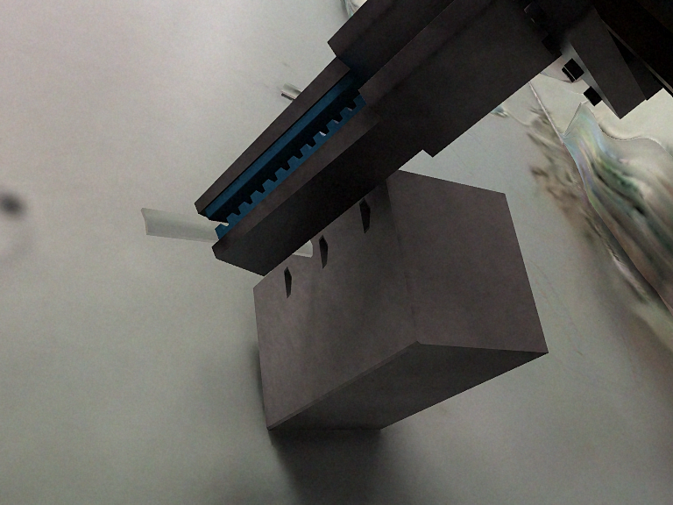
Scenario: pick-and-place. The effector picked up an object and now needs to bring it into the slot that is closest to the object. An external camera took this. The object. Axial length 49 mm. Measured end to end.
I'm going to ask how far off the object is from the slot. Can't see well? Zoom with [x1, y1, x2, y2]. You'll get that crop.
[270, 200, 370, 300]
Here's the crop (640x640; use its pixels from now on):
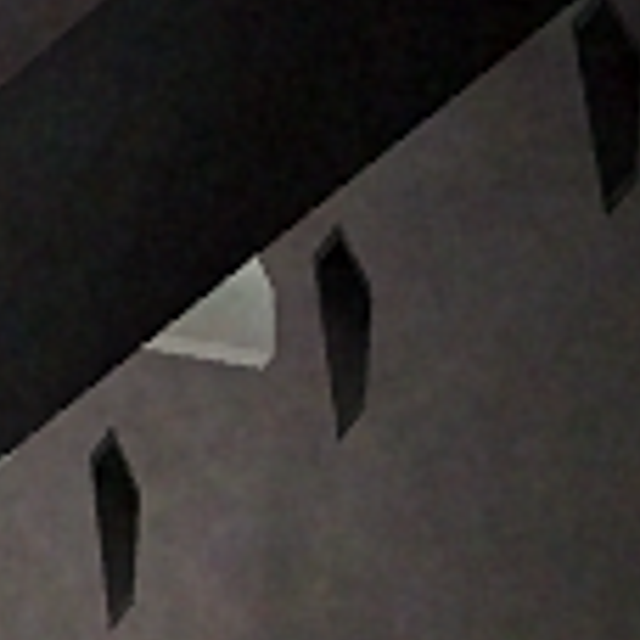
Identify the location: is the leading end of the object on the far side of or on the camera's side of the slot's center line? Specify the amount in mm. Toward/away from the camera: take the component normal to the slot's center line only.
2.6 mm to the far side
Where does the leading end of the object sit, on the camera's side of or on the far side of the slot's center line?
far side
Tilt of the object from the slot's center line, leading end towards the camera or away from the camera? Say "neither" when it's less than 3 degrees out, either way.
away
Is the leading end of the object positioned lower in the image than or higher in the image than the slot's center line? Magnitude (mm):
0.2 mm higher
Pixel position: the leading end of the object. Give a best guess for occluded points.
[263, 304]
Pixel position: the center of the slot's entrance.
[348, 322]
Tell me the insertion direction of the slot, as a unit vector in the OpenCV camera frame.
[0.85, 0.12, 0.52]
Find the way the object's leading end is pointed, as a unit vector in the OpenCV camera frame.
[0.72, 0.12, 0.68]
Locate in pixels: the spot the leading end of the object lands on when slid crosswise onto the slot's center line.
[293, 314]
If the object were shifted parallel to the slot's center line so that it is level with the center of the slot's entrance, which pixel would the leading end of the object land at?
[317, 312]
